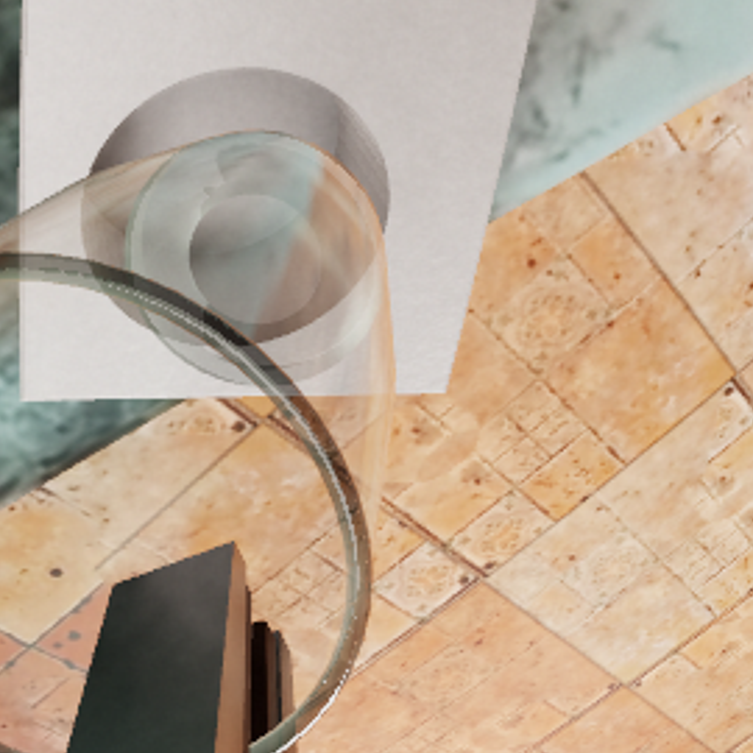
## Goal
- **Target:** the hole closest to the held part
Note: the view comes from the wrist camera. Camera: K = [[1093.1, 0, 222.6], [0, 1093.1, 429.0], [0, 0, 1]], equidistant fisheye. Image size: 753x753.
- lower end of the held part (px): [260, 251]
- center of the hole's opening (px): [238, 216]
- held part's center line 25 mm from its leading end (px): [231, 293]
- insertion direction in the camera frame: [-0.16, -0.61, 0.78]
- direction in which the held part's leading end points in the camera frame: [0.22, -0.42, 0.88]
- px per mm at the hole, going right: 5.3
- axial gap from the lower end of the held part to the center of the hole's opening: 11 mm
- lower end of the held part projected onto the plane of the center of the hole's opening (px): [249, 224]
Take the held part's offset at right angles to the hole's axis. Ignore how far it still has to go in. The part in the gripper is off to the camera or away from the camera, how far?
Away from the camera, 3 mm.
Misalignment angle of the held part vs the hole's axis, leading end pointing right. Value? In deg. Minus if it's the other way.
+16
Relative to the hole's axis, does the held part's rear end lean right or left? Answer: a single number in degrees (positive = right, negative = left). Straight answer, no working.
-16
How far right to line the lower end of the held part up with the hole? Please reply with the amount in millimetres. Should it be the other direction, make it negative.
-1
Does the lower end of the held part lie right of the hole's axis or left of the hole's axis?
right
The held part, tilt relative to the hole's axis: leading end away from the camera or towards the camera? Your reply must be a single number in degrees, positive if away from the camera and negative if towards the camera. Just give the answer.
+20
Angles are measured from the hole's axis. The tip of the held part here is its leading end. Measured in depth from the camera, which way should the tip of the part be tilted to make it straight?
Toward the camera
